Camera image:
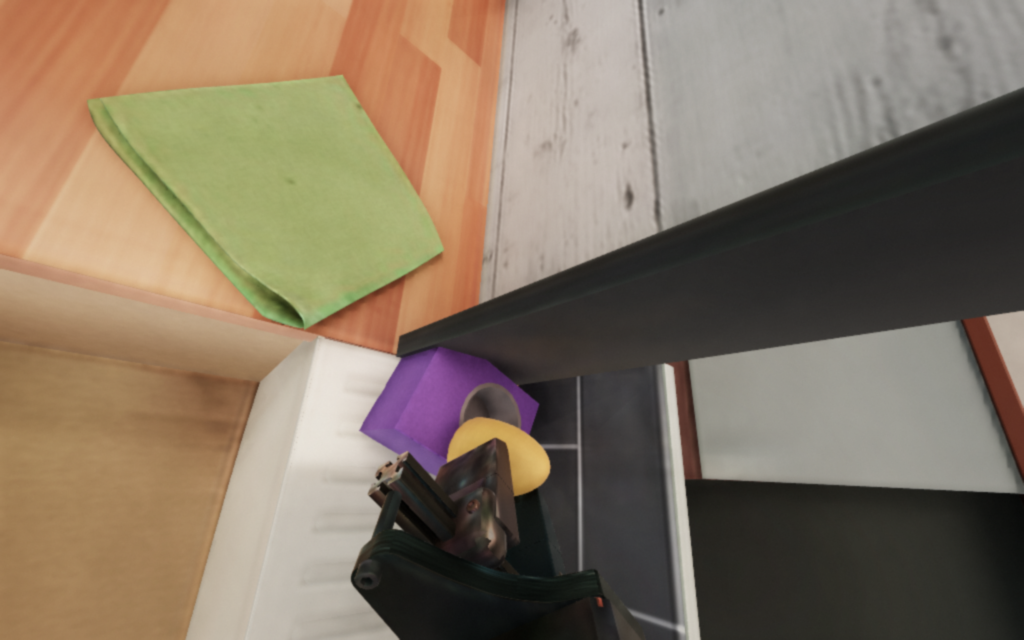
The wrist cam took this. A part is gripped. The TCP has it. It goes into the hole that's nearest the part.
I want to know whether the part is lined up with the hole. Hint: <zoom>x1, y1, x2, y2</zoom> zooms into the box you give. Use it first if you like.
<zoom>320, 310, 580, 570</zoom>
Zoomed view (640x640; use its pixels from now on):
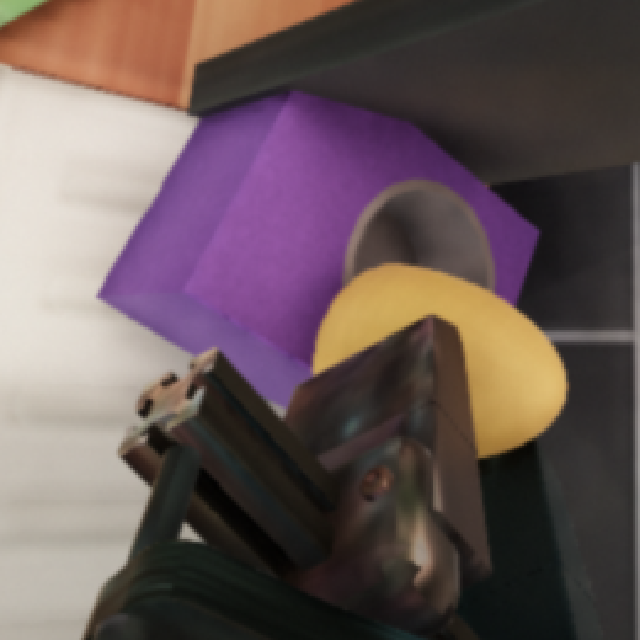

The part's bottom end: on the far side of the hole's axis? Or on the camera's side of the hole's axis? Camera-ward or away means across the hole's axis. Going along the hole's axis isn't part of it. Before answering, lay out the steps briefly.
Leading end at (387, 355), hole at (424, 279)
Gap along the axis ≈ 3.4 mm
Pushed straight in, it lands at (376, 355)
Its miss has a component of 47.9 px towards the camera
Scale that way ≈ 4.04 px/mm
Offset = 47.9 / 4.04 = 11.9 mm
So: Camera's side

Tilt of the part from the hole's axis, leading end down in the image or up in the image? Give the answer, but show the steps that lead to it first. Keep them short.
Leading end at (387, 355)
30 mm back along its center line: (499, 379)
If it were straight, that would be at (505, 358)
The difference has a component of 20.4 px down in the image
At about 6.65 px/mm, that's 20.4 / 6.65 = 3.1 mm
Its rear end leans asin(3.1 / 30) = 6° that way, so its leading end points up in the image
So: Up
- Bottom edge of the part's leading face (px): (380, 451)
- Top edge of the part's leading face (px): (393, 263)
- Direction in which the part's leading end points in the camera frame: [-0.66, 0.13, 0.74]
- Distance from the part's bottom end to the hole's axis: 18.0 mm
